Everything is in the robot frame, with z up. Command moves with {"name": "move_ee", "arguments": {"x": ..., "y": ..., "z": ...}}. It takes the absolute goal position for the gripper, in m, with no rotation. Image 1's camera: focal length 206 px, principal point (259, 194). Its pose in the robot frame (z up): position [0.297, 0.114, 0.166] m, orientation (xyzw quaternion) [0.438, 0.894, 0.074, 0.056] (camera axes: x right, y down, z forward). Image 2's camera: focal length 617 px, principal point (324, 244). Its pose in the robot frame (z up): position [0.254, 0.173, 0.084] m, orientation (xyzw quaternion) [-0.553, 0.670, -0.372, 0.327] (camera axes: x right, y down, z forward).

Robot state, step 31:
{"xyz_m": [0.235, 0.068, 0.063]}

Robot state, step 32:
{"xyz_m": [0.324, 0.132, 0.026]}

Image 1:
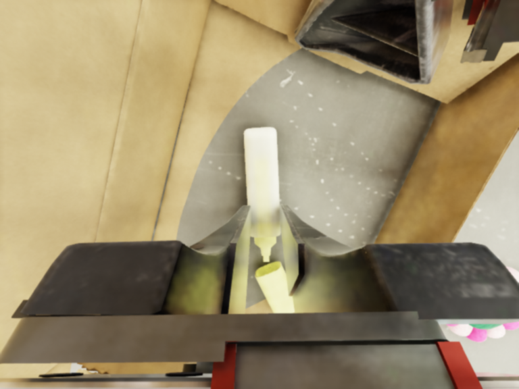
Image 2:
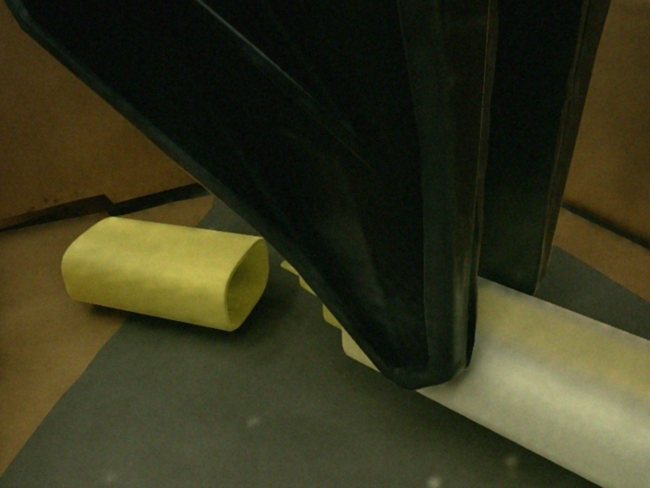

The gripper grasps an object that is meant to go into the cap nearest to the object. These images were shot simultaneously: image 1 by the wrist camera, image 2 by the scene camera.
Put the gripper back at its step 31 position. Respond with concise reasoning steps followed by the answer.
Now at [0.324, 0.132, 0.026]
Move by [-0.089, -0.064, 0.037]
x: 0.324 - 0.089 = 0.235
y: 0.132 - 0.064 = 0.068
z: 0.026 + 0.037 = 0.063
Answer: {"name": "move_ee", "arguments": {"x": 0.235, "y": 0.068, "z": 0.063}}
